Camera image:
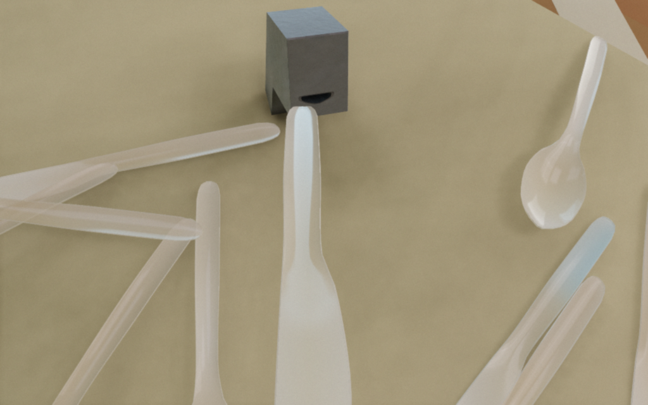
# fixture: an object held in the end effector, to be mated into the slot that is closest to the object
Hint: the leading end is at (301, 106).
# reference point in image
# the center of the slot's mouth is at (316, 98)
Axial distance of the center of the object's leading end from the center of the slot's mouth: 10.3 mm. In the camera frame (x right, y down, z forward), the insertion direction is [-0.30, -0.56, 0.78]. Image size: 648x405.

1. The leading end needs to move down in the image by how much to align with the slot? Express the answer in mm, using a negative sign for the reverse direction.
+2.4
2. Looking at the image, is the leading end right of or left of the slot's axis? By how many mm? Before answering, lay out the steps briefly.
Leading end at (301, 106), slot at (316, 98)
Gap along the axis ≈ 10.3 mm
Pushed straight in, it lands at (295, 96)
Its miss has a component of 21.2 px left
Scale that way ≈ 2.35 px/mm
Offset = 21.2 / 2.35 = 9.0 mm
Answer: left, 9.0 mm
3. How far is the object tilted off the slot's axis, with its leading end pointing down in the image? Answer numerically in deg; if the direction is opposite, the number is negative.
-1
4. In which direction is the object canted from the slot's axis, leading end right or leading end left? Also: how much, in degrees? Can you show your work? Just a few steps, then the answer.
Leading end at (301, 106)
50 mm back along its center line: (303, 178)
If it were straight, that would be at (342, 171)
The difference has a component of 38.4 px left
At about 3.01 px/mm, that's 38.4 / 3.01 = 12.8 mm
Its rear end leans asin(12.8 / 50) = 15° that way, so its leading end points right
Answer: right, 15 deg
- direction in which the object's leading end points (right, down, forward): [-0.04, -0.60, 0.80]
